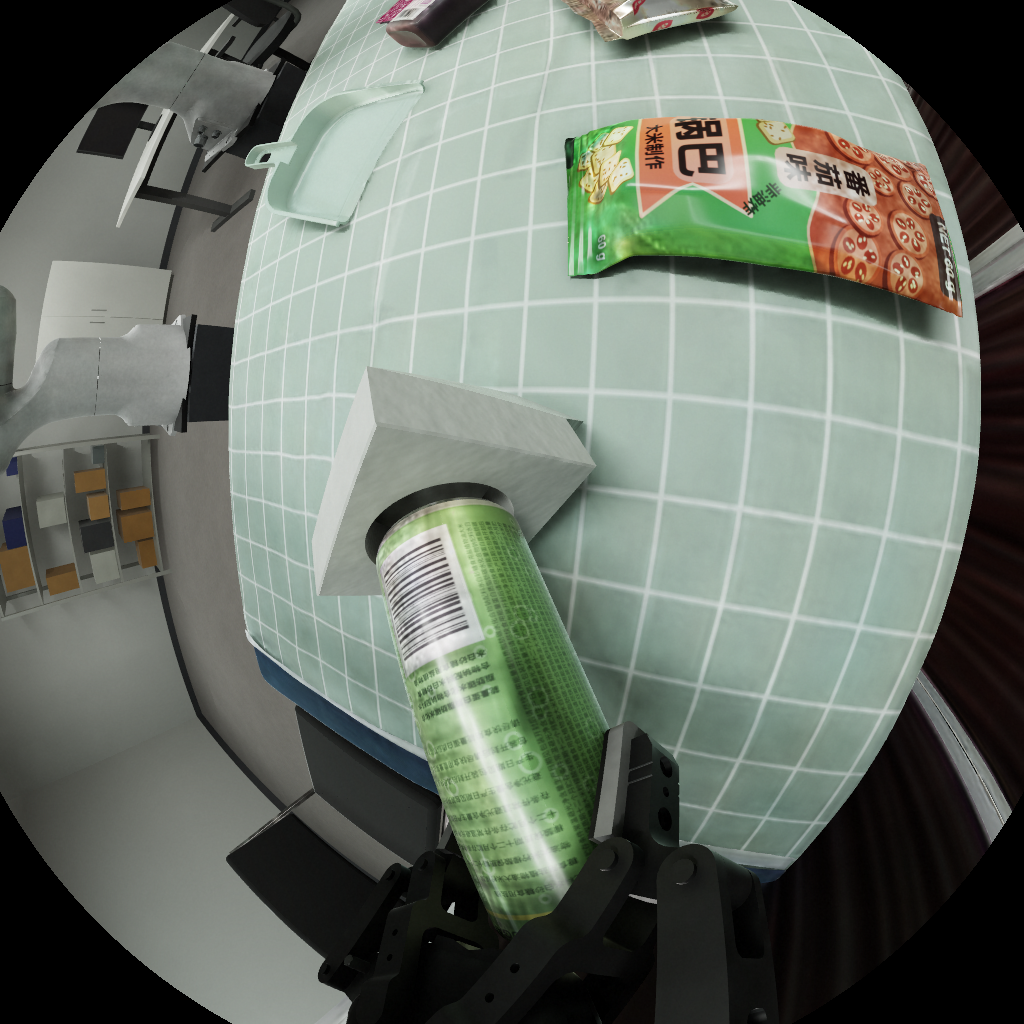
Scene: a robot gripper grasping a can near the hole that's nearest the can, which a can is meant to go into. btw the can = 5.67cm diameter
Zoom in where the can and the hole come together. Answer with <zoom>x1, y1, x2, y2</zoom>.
<zoom>110, 290, 720, 900</zoom>
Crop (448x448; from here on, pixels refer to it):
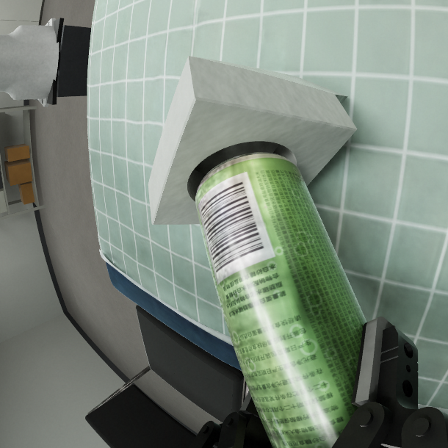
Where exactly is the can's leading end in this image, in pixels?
(246, 183)
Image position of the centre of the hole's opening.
(243, 180)
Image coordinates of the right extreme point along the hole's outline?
(296, 163)
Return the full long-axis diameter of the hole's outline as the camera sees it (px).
112
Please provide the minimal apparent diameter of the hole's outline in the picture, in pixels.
63
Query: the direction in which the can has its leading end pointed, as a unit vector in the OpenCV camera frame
[-0.34, -0.78, 0.53]
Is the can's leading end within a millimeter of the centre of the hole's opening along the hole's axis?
Yes
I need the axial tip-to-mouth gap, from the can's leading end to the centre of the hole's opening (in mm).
0.8
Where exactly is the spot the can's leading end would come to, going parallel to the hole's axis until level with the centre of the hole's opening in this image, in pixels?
(246, 182)
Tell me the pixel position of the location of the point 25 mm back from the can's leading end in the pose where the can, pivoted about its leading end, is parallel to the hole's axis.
(259, 224)
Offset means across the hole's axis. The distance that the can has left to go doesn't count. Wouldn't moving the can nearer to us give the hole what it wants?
Yes
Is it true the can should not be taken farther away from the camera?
Yes
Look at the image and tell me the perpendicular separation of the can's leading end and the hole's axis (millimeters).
2.9
